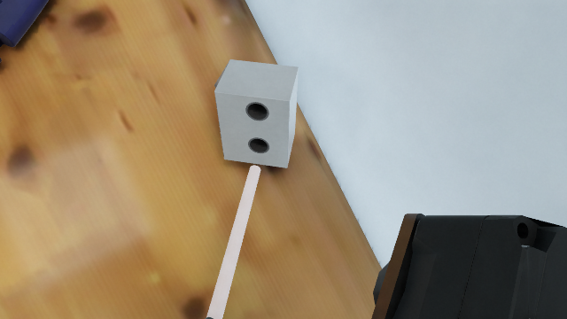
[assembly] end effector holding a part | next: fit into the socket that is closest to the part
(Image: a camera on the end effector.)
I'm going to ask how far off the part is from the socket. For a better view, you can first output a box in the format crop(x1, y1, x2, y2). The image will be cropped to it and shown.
crop(210, 100, 320, 210)
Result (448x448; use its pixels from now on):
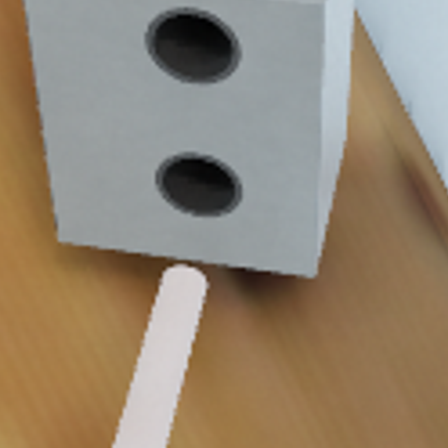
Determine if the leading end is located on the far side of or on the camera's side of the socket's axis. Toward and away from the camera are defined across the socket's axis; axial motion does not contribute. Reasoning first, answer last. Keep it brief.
Leading end at (185, 280), socket at (199, 186)
Gap along the axis ≈ 27.6 mm
Pushed straight in, it lands at (220, 162)
Its miss has a component of 29.0 px towards the camera
Scale that way ≈ 4.01 px/mm
Offset = 29.0 / 4.01 = 7.2 mm
So: camera's side
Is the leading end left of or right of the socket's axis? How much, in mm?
2.4 mm right
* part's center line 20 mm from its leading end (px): (159, 373)
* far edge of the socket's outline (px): (191, 210)
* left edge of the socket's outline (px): (162, 175)
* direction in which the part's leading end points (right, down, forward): [0.14, -0.68, 0.72]
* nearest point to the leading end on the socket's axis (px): (163, 303)
